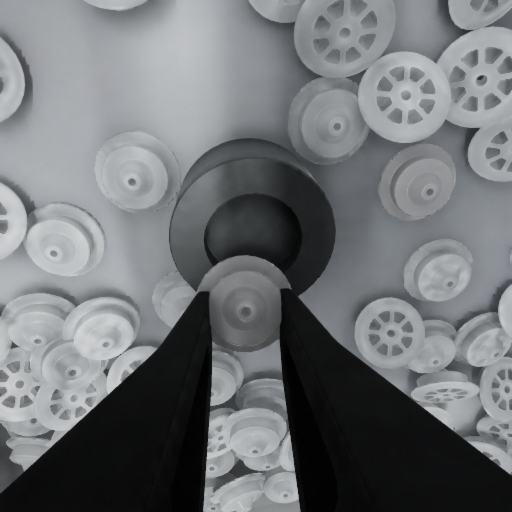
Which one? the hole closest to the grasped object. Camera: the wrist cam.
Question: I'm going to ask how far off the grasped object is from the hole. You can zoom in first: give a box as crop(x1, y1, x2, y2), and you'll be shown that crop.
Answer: crop(110, 170, 400, 460)
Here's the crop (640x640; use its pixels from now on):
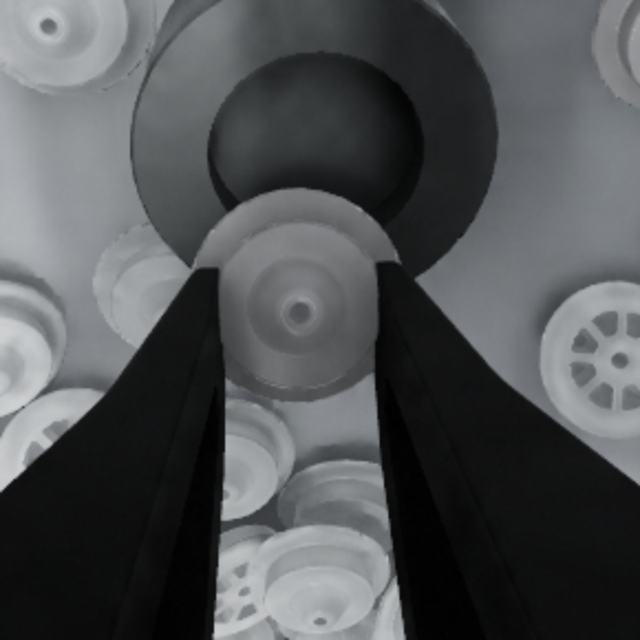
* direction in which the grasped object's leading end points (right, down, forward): [-0.05, -0.07, 1.00]
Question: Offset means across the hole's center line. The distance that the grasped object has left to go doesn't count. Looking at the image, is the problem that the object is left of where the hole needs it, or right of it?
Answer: It's left of it.
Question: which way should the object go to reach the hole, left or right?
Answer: right
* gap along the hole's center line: 10.8 mm
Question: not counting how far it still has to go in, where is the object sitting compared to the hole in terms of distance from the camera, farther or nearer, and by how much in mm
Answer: farther, 14.8 mm
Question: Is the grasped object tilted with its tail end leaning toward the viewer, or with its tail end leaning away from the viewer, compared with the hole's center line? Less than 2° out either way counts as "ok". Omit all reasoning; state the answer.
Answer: toward
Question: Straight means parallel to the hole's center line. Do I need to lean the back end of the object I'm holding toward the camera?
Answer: No.
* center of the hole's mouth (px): (316, 156)
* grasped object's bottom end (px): (297, 294)
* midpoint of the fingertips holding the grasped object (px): (298, 299)
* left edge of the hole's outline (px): (208, 168)
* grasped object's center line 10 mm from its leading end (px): (299, 310)
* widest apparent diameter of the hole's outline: 217 px
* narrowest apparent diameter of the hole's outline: 197 px
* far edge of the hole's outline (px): (326, 250)
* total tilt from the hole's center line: 22°
